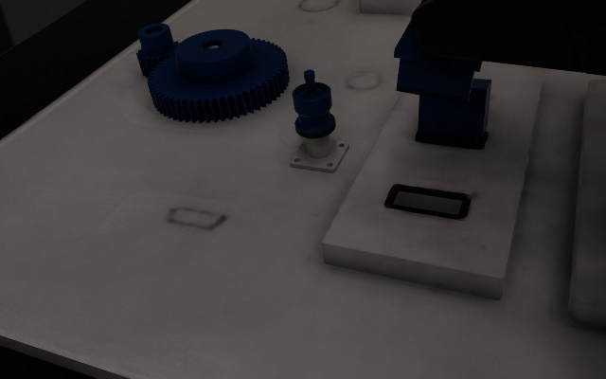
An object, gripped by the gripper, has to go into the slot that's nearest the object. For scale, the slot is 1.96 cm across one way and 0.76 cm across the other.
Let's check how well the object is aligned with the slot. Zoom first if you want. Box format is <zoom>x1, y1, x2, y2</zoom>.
<zoom>330, 10, 570, 250</zoom>
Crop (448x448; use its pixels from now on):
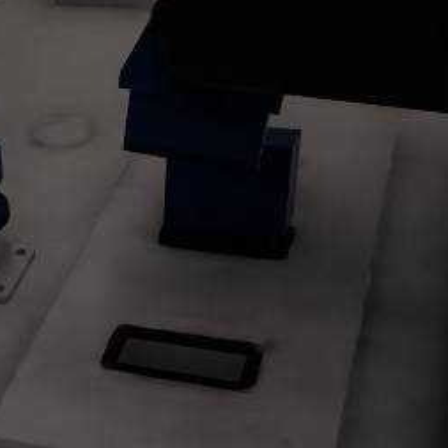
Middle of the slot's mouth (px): [181, 357]
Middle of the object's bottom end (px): [192, 151]
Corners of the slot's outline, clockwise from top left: [127, 333], [248, 352], [239, 382], [114, 362]
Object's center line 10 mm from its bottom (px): [203, 85]
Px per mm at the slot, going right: 6.5
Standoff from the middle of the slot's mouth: 35.2 mm
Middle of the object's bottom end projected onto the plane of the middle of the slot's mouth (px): [187, 347]
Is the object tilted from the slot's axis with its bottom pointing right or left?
Left
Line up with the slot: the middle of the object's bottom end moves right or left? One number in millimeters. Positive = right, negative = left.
-0.9
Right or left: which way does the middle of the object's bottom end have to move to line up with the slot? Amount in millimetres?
Left, 0.9 mm
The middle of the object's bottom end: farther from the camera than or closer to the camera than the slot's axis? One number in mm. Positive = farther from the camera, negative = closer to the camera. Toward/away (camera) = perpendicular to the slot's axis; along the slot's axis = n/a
2.5
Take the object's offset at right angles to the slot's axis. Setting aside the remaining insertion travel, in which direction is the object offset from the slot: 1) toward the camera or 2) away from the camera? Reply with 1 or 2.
2
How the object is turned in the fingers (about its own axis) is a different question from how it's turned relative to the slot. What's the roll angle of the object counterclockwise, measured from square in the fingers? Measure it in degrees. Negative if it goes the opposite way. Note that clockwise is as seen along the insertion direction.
2
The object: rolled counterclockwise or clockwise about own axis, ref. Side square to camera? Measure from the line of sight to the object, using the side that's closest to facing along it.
Clockwise
